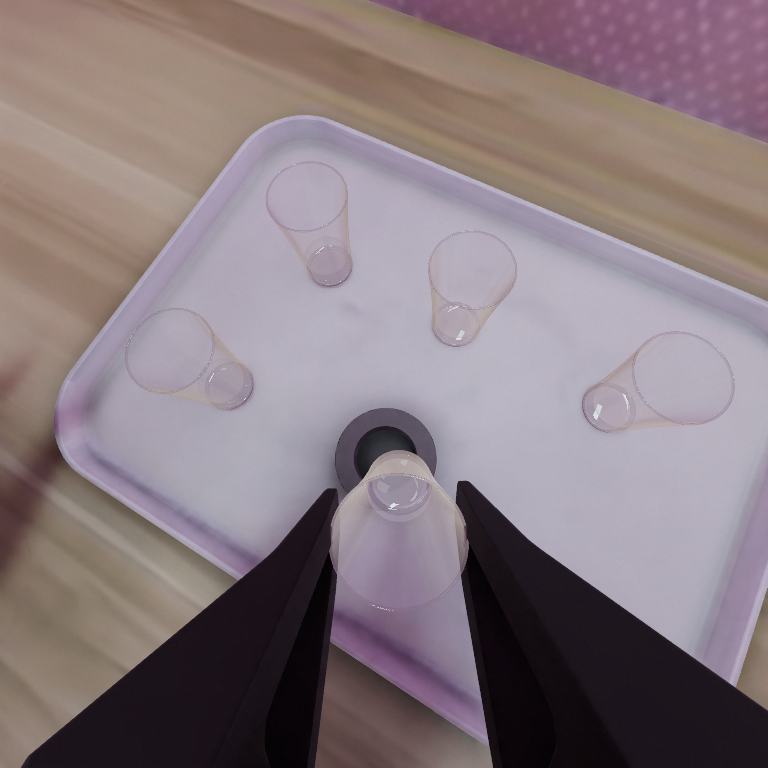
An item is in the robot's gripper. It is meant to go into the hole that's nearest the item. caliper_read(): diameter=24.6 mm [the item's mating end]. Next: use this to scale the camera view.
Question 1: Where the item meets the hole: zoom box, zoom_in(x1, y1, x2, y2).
zoom_in(270, 380, 510, 620)
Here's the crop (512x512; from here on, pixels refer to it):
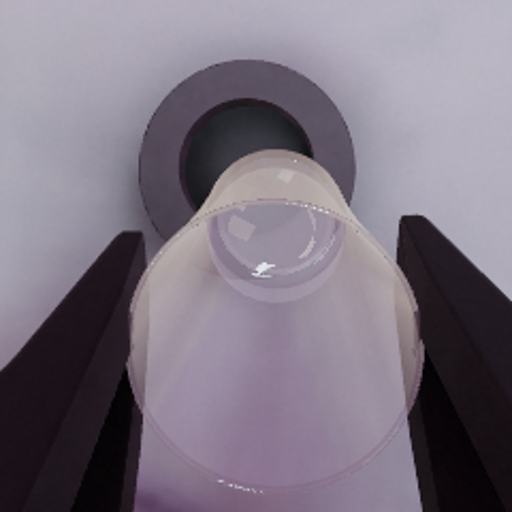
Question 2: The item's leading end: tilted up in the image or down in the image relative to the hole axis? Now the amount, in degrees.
Up, 16.4°
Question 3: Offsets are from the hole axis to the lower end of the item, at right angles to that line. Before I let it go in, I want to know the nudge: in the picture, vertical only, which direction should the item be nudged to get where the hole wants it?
Up
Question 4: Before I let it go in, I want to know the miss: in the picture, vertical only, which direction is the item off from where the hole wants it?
Down
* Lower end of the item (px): [275, 216]
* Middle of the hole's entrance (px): [246, 165]
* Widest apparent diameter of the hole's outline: 138 px
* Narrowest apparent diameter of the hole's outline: 135 px
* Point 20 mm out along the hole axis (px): [240, 156]
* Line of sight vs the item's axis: 15.1°
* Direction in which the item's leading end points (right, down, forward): [0.05, -0.03, 1.00]
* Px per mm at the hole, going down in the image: 5.4
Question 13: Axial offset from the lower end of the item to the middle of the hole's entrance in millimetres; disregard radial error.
Hard to tell when looking along the axis: probably 0 to 17 mm. A look from the side would settle it.
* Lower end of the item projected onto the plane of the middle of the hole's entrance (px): [276, 217]
